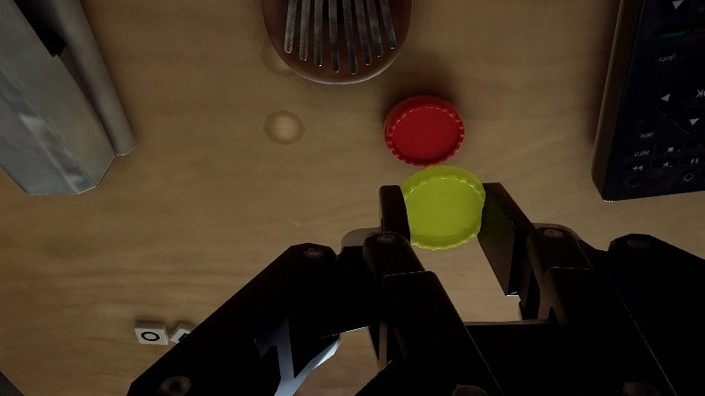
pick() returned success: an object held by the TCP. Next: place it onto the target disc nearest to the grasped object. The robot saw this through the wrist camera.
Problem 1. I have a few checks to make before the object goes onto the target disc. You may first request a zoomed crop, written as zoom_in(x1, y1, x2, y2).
zoom_in(300, 20, 560, 280)
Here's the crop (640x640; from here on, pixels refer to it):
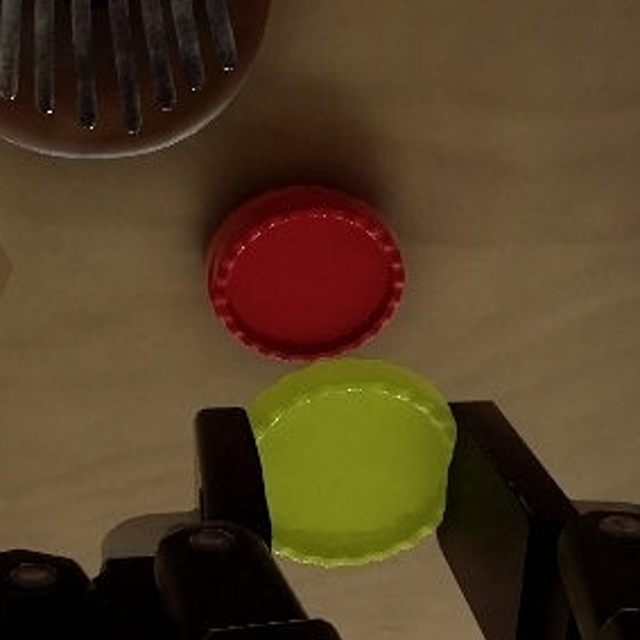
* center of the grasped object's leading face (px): (342, 453)
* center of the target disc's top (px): (309, 289)
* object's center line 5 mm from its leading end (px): (347, 474)
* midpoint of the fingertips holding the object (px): (341, 467)
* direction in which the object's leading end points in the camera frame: [-0.01, -0.58, 0.82]
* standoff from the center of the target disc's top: 44.7 mm
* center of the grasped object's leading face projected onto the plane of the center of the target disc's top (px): (310, 270)
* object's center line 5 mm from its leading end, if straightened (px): (346, 478)
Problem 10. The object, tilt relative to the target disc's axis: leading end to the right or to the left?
left
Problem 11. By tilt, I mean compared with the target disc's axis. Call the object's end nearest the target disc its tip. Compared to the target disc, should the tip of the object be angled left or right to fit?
Right.
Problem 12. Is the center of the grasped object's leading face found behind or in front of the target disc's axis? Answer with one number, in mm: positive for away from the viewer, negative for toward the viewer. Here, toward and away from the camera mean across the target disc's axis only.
-3.7
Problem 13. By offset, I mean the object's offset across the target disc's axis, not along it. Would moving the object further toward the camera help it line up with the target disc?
No
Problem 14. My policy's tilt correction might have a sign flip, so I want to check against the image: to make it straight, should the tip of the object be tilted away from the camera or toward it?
The tip should be tilted toward the camera.
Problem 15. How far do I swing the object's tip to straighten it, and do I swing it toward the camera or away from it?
6°, toward the camera
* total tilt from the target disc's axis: 7°
